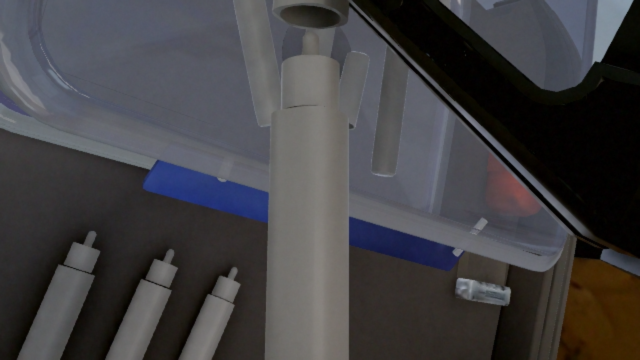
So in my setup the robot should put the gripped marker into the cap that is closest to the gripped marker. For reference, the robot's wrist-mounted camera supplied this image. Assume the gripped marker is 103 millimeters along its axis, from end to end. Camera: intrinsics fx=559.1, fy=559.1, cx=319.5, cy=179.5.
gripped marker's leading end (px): (311, 32)
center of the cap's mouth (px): (310, 17)
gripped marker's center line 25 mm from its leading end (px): (309, 169)
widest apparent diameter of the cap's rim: 61 px
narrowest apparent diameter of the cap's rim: 22 px
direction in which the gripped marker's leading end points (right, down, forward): [0.01, -0.99, 0.16]
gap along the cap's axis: 3 mm
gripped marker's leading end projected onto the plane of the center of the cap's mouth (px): (312, 16)
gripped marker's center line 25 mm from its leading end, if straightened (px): (300, 170)
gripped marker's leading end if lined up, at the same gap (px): (309, 32)
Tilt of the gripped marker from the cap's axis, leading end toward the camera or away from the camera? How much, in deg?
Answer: away, 6°
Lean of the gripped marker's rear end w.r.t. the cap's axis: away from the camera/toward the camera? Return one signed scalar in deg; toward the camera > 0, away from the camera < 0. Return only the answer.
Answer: 6
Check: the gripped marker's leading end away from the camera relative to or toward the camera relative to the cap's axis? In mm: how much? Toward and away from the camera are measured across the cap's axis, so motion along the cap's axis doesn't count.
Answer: 0 mm
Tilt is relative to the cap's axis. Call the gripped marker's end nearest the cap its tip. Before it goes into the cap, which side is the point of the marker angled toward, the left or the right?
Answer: It's angled toward the left.
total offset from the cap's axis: 0 mm
